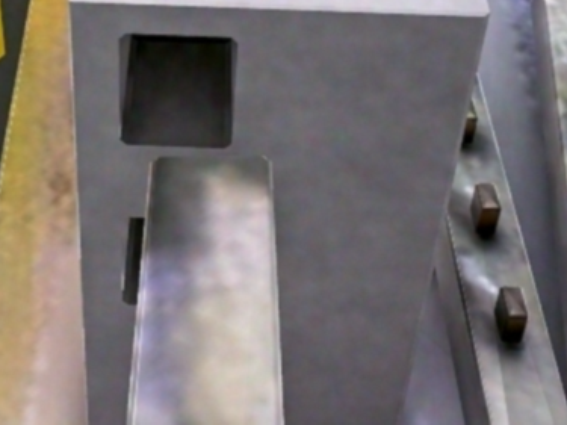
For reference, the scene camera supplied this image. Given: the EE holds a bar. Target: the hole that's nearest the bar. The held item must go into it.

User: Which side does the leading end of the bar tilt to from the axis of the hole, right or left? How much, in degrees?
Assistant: 0.2 deg right
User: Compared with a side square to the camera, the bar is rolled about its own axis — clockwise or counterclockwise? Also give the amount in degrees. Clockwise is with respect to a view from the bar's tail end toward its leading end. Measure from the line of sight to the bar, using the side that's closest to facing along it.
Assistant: 2.4 deg counterclockwise
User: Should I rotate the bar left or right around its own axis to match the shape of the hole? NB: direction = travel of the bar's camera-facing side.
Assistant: Right
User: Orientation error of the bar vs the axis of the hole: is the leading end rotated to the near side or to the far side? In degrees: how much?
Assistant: 6.7 deg to the far side
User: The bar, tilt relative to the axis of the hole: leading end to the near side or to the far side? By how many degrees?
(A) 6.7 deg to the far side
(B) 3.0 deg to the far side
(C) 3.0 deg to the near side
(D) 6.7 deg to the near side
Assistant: A
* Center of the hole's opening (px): (176, 93)
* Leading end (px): (212, 213)
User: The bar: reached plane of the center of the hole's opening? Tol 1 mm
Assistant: No
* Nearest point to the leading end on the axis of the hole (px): (170, 213)
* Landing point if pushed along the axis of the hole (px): (214, 92)
